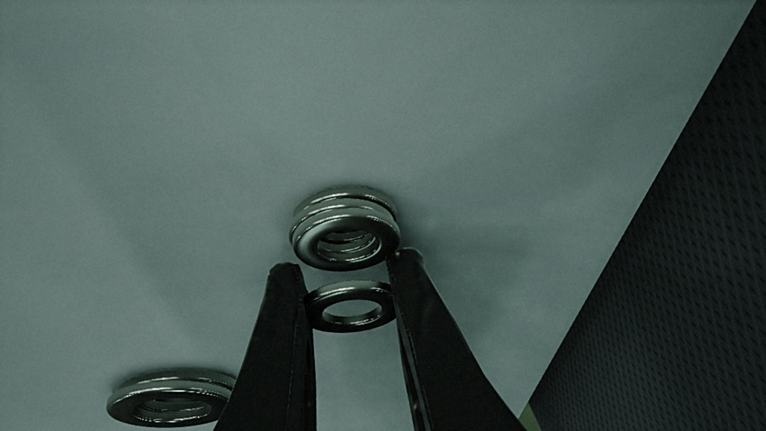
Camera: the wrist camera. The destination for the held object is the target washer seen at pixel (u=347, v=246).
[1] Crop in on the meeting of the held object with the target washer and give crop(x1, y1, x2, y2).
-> crop(280, 180, 450, 350)
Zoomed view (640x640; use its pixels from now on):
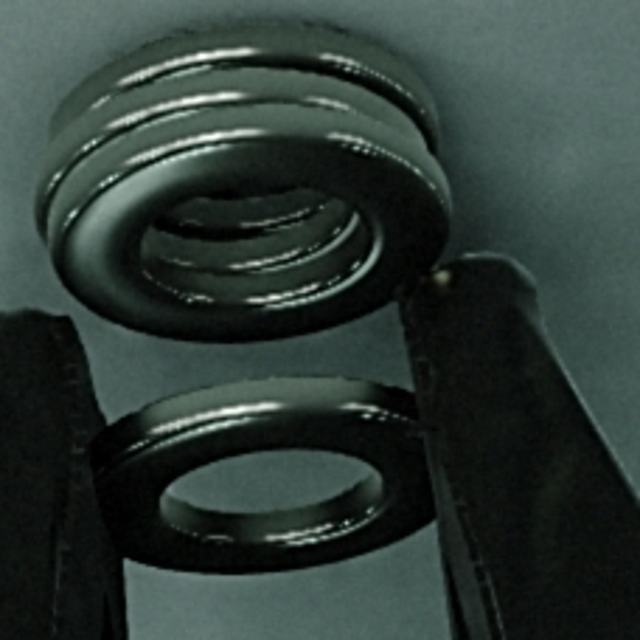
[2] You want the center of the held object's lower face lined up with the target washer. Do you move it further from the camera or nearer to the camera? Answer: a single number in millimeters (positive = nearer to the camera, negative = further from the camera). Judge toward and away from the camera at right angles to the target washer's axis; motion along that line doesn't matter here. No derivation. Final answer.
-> 8.1
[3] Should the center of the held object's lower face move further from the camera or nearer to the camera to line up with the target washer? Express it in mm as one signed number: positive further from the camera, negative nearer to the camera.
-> -8.1
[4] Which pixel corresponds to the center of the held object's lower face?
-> (268, 464)
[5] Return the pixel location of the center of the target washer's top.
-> (253, 251)
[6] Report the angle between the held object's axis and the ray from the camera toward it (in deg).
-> 66
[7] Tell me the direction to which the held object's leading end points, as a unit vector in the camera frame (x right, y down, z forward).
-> [-0.11, -0.84, 0.53]
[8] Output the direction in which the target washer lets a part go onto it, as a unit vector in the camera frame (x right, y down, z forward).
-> [-0.11, -0.83, 0.55]
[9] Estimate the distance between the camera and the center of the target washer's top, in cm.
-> 11.3 cm
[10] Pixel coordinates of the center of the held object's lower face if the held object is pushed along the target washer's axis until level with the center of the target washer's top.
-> (256, 332)
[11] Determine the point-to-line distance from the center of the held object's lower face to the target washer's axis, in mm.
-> 8.1
